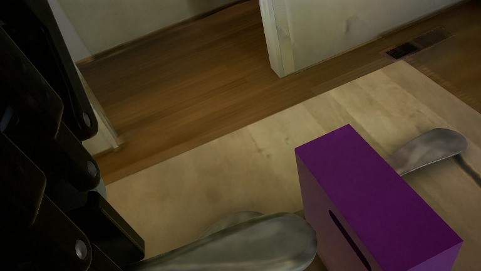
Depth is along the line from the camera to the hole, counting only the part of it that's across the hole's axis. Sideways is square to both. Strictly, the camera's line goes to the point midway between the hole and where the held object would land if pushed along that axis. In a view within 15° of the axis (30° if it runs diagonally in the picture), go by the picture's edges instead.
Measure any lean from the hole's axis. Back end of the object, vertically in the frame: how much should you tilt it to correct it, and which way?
11.4°, down
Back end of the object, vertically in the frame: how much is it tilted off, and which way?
11.4°, up
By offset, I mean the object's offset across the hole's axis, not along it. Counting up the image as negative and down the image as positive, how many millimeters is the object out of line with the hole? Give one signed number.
-7 mm
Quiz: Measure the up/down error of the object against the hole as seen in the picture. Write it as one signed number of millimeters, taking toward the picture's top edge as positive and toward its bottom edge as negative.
+7 mm
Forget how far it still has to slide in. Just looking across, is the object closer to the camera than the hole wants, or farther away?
farther away
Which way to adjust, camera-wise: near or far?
Near.
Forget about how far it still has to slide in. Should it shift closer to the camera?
Yes
